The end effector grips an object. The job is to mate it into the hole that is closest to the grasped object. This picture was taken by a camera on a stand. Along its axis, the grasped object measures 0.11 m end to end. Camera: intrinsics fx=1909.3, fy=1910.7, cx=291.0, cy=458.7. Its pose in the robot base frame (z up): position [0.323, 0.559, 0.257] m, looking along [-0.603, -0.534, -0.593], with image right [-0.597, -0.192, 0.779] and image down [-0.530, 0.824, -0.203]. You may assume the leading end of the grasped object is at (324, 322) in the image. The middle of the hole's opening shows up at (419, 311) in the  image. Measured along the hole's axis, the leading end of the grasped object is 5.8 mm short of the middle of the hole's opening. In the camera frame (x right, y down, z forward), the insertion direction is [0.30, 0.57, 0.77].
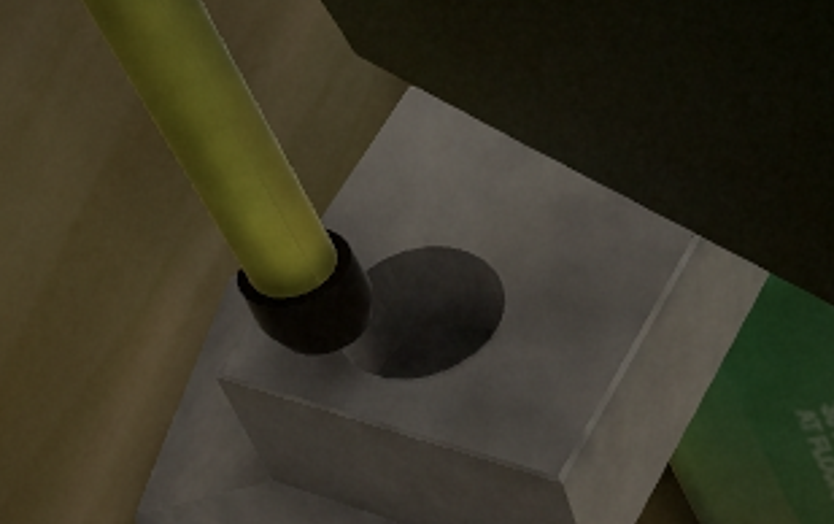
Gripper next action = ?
Tilt the object's rear end 7 deg toward the viewer, pivoting on its leading end. Shift the object 10 mm to the right. Then push it straight in.
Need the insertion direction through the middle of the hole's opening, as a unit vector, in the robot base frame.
[-0.94, 0.00, -0.33]
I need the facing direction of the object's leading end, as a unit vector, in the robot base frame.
[-0.95, 0.11, -0.29]
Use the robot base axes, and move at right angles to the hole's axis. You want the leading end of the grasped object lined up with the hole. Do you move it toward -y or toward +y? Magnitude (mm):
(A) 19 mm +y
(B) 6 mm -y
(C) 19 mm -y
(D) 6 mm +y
B
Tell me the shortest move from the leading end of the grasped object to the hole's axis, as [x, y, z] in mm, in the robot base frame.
[-2.6, -5.8, 7.4]
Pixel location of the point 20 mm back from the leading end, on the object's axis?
(260, 175)
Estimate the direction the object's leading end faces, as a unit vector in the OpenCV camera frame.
[0.32, 0.66, 0.69]
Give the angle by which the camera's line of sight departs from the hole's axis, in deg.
42
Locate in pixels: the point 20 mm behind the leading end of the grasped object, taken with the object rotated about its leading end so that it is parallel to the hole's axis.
(263, 191)
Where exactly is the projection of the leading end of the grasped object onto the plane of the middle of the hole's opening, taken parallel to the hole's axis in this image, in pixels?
(340, 357)
